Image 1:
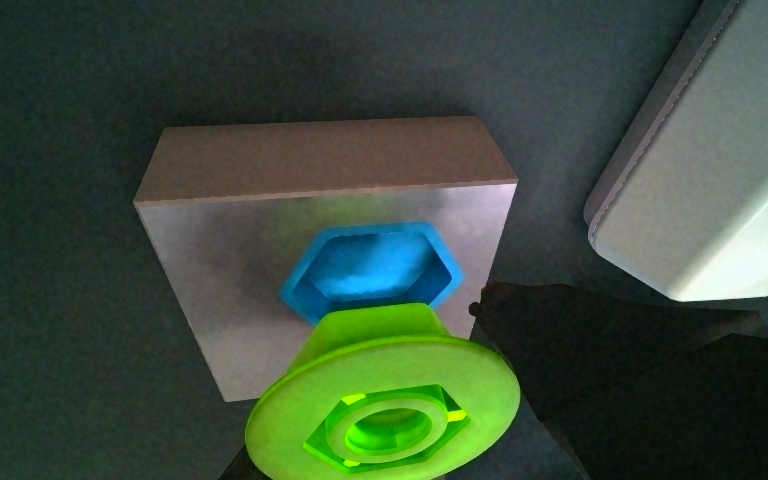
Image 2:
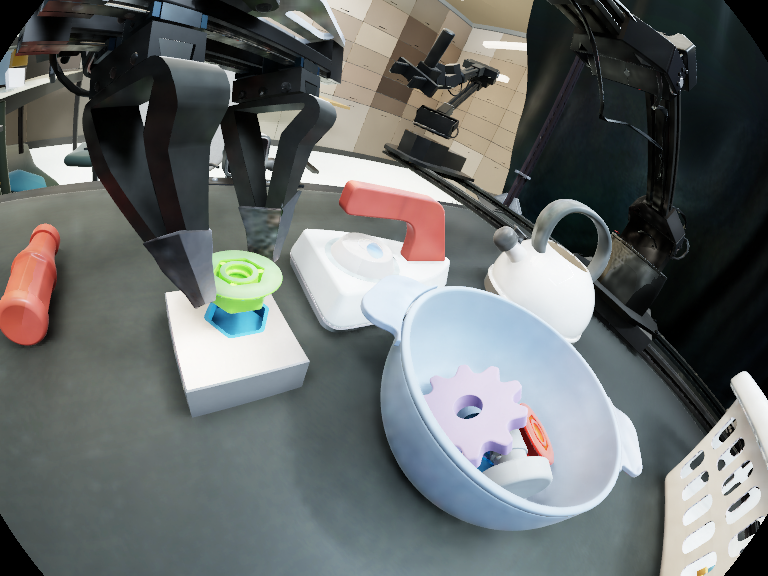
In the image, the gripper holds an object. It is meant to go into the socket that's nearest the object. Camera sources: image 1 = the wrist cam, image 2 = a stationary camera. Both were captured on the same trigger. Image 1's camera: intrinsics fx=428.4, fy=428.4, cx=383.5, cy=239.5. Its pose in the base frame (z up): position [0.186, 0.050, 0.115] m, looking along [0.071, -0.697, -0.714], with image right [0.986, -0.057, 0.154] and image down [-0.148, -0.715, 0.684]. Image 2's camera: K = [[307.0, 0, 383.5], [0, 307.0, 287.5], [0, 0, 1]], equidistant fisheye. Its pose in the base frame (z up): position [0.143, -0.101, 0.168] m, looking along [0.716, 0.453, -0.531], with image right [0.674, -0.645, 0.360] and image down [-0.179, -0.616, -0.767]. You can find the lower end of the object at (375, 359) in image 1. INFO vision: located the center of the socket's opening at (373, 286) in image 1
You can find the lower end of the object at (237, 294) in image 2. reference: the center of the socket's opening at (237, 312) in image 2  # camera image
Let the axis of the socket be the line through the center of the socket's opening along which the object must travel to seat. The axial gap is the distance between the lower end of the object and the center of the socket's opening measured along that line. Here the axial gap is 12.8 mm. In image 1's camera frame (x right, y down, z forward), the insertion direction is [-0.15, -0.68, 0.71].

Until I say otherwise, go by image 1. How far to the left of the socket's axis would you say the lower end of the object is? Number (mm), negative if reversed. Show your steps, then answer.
Leading end at (375, 359), socket at (373, 286)
Gap along the axis ≈ 12.8 mm
Pushed straight in, it lands at (365, 295)
Its miss has a component of 9.9 px left
Scale that way ≈ 5.74 px/mm
Offset = 9.9 / 5.74 = 1.7 mm
So: +1.7
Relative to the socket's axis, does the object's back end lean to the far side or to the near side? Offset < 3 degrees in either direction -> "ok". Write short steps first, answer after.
If it were straight, the object would be seen about 60° from end-on
It's seen about 54° from end-on
Its back end leans 60 - 54 = 6° to the near side, so its leading end points to the far side
So: near side
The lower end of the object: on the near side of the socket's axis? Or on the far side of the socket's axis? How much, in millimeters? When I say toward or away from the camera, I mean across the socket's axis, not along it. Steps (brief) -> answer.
Image 1: leading end at (375, 359), socket at (373, 286)
Image 2: leading end at (237, 294), socket at (237, 312)
Let g be the gap along the axis, d the offset away from image 1's camera, and s the offset to the right in image 1
s ≈ -1.7 mm
In image 1 it looks 11.0 mm out along the axis: 0.77 g + 0.64 d + 0.01 s = 11.0
In image 2 it looks 7.5 mm out along the axis: 0.72 g - 0.62 d + 0.32 s = 7.5
Solving: g = 12.8 mm, d = 1.9 mm
So: far side, 1.9 mm
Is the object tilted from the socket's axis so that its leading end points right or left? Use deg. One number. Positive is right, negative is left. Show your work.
Leading end at (375, 359)
10 mm back along its center line: (386, 419)
If it were straight, that would be at (385, 423)
The difference has a component of 1.8 px right
At about 7.31 px/mm, that's 1.8 / 7.31 = 0.2 mm
Its back end leans asin(0.2 / 10) = 1° that way, so its leading end points left
So: -1
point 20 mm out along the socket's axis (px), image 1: (393, 395)
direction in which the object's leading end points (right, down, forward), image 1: [-0.17, -0.61, 0.78]
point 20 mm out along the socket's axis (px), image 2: (240, 278)
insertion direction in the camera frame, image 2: [-0.36, 0.77, 0.53]
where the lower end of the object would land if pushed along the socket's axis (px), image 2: (235, 316)
